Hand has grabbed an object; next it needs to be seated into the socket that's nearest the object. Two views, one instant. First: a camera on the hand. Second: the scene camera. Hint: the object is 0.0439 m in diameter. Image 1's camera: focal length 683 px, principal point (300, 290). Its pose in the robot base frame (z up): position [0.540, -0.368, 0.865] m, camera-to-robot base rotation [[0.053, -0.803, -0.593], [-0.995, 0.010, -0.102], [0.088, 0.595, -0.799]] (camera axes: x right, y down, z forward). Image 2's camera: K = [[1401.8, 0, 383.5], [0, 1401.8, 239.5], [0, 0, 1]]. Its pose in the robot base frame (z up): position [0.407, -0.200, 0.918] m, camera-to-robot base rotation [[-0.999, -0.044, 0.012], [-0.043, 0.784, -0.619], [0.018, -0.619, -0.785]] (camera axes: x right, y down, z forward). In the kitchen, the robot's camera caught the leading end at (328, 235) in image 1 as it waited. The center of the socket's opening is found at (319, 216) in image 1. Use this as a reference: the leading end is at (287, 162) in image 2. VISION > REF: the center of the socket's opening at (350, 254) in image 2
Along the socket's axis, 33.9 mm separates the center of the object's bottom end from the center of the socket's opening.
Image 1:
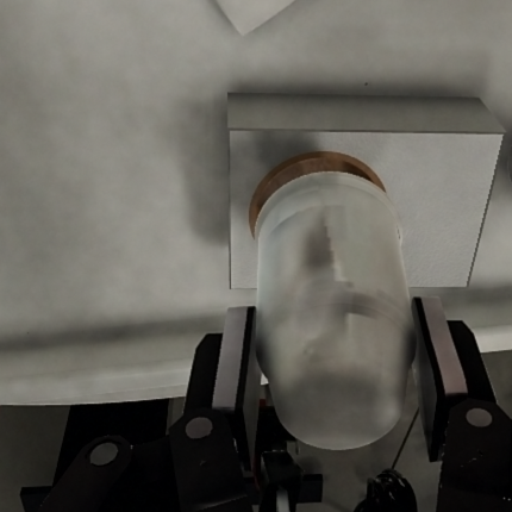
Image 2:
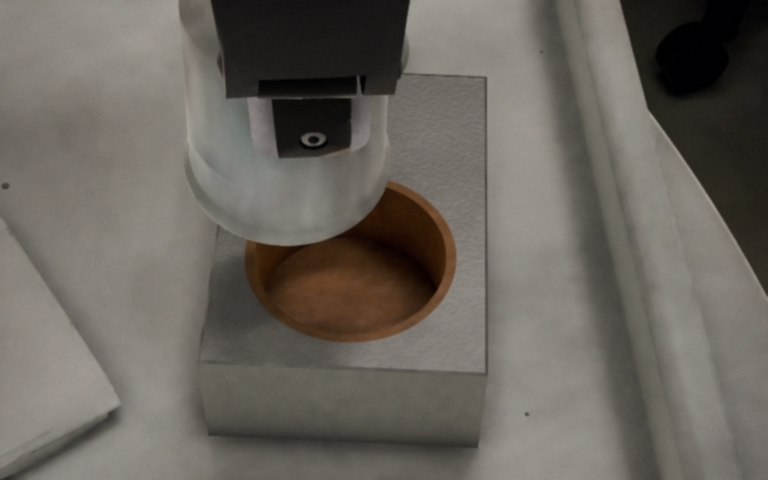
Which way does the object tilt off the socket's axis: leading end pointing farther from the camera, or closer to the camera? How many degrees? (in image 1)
1° closer
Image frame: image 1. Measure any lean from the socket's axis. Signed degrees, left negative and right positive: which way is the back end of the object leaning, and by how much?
-5°
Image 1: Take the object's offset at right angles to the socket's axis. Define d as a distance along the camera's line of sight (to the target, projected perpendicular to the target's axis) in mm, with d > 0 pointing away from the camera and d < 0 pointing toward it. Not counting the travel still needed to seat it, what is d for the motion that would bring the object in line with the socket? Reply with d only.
13.4
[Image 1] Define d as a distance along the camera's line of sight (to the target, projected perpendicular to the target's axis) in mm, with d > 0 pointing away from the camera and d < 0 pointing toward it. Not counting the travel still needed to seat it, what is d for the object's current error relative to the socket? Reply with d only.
-13.4
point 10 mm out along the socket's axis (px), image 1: (322, 231)
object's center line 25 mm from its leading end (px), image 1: (331, 286)
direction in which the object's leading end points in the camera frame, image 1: [-0.01, -0.62, 0.78]
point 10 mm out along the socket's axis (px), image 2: (350, 227)
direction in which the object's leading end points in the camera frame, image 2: [-0.05, 0.55, 0.83]
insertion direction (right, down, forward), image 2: [-0.02, 0.62, 0.79]
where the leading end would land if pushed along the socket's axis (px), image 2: (293, 258)
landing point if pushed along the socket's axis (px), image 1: (316, 182)
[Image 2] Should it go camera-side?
No.
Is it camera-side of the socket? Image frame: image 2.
Yes.
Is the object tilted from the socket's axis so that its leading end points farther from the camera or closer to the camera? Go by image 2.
farther
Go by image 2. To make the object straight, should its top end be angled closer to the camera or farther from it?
It should be angled farther from the camera.
